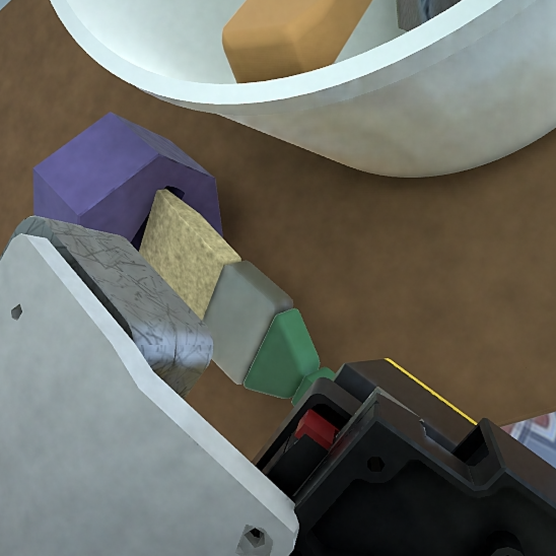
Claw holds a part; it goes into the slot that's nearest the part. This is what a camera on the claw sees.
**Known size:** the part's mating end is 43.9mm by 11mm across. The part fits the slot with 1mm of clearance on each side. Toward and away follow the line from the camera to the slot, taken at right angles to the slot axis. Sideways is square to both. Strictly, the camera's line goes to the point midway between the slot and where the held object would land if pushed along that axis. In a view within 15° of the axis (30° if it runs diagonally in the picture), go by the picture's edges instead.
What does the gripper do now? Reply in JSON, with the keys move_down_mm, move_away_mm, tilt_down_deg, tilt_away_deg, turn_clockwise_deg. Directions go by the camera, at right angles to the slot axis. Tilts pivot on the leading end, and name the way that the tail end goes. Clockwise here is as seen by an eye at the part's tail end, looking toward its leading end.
{"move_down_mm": 0.0, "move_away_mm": 0.6, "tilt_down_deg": 1, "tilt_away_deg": 0, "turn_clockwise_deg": 20}

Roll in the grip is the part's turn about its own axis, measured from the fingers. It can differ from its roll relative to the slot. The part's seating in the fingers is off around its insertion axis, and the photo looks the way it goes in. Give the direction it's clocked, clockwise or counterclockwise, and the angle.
counterclockwise, 19°

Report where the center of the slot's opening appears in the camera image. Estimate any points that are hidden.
[148, 233]

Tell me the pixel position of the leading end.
[148, 233]

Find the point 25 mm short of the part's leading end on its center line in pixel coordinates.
[184, 268]

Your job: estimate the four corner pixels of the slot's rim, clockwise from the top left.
[166, 184], [186, 191], [131, 278], [110, 275]

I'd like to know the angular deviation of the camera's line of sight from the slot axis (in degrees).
52°

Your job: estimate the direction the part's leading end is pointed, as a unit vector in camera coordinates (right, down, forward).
[-0.67, -0.59, 0.45]

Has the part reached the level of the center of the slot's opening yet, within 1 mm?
Yes

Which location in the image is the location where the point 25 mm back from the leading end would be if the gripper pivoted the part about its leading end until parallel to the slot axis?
[184, 269]

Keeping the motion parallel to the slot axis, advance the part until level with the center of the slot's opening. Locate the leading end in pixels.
[147, 233]

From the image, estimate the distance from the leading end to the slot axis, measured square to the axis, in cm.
0.06 cm

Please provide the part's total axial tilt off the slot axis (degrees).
1°
